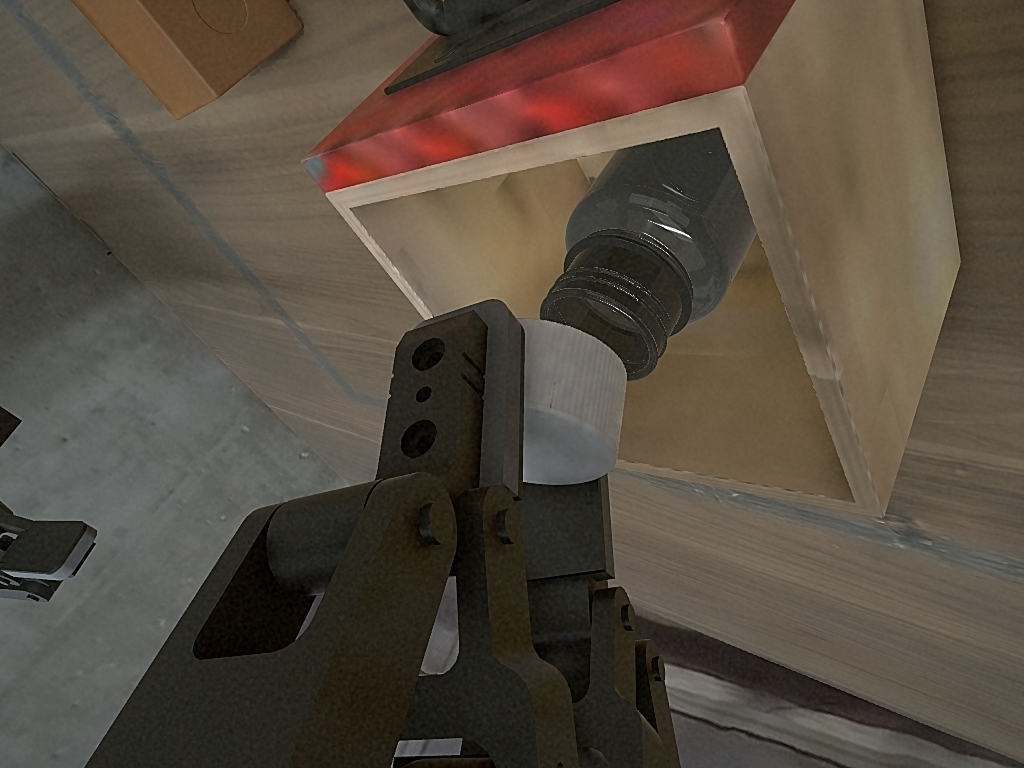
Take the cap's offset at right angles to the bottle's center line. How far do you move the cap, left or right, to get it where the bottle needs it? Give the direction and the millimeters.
7.3 mm right
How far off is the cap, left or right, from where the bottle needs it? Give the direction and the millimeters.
7.3 mm left
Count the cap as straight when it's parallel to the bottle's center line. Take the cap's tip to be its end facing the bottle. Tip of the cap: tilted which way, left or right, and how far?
19° to the left
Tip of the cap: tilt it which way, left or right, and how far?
19° to the right
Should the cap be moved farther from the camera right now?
Yes
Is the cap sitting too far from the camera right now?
No
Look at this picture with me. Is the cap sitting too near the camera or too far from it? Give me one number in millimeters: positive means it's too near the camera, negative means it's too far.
+18.7 mm
